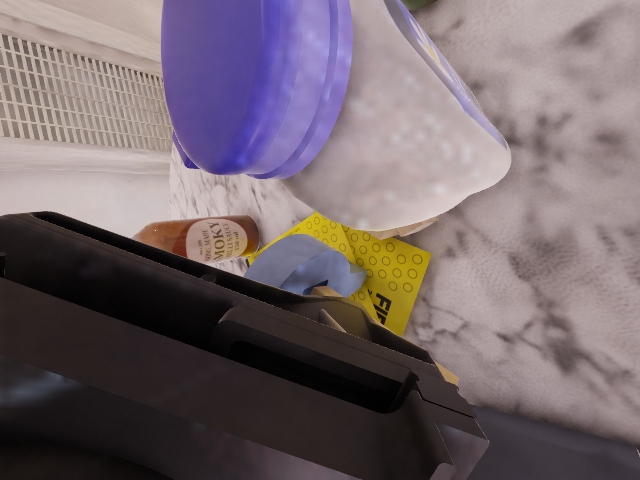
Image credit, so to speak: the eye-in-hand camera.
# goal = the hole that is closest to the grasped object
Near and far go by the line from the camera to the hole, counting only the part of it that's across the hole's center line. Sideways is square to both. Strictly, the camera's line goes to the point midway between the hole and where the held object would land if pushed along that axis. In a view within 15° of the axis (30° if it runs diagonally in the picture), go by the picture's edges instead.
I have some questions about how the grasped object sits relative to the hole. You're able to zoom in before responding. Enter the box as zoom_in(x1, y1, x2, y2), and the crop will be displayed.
zoom_in(260, 250, 360, 350)
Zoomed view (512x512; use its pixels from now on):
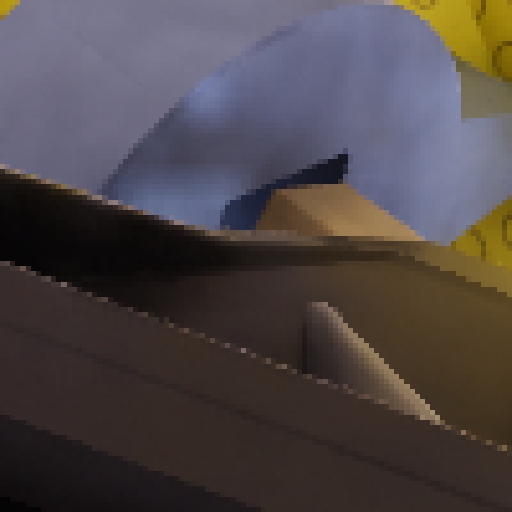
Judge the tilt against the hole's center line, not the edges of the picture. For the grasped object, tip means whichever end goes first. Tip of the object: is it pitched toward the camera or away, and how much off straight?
Toward, 4°
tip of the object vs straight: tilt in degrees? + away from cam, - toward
-4°
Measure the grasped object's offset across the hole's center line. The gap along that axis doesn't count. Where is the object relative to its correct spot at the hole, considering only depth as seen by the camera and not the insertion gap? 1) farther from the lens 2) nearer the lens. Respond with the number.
2
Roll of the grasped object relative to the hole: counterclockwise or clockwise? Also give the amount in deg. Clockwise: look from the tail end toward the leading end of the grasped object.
clockwise, 19°
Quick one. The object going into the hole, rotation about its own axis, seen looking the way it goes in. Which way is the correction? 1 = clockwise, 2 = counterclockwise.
2
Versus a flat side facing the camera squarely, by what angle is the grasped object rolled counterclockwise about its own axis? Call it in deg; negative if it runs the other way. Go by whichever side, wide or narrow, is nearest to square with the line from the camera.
26
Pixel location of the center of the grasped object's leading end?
(262, 282)
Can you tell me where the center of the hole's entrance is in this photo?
(266, 285)
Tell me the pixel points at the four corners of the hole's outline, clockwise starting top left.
(224, 203), (351, 149), (300, 354), (179, 424)
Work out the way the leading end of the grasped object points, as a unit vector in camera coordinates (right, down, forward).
[-0.73, -0.43, 0.53]
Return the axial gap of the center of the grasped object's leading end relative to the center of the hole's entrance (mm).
2 mm
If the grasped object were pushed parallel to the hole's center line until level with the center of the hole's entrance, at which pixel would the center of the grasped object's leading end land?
(250, 272)
